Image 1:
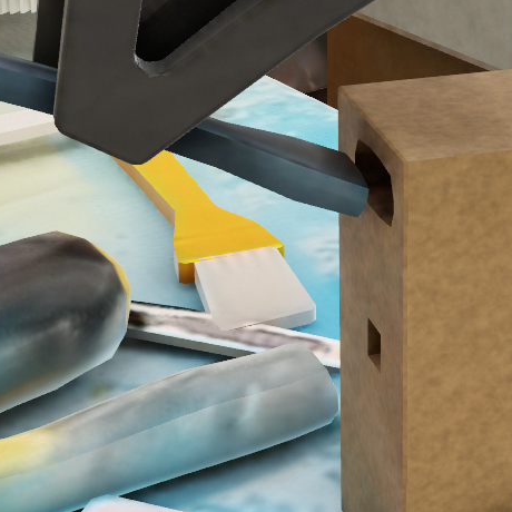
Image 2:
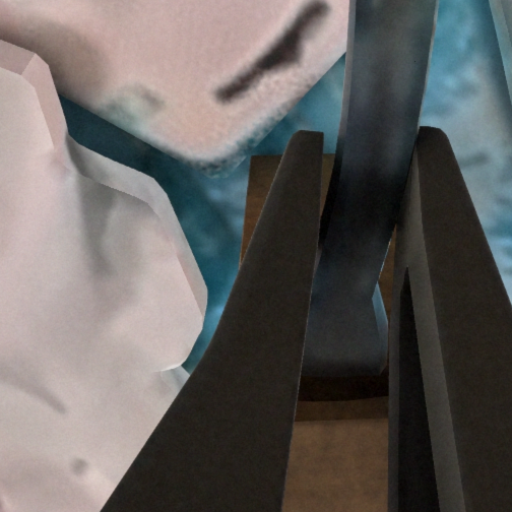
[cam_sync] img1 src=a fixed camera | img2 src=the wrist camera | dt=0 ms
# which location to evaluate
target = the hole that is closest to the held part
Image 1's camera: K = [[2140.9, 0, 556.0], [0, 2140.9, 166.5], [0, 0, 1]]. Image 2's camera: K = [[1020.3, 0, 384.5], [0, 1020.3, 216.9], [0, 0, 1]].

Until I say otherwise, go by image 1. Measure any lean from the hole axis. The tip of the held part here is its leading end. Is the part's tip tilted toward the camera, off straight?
No.
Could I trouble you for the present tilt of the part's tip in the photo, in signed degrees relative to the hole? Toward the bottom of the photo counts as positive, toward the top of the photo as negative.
+21°
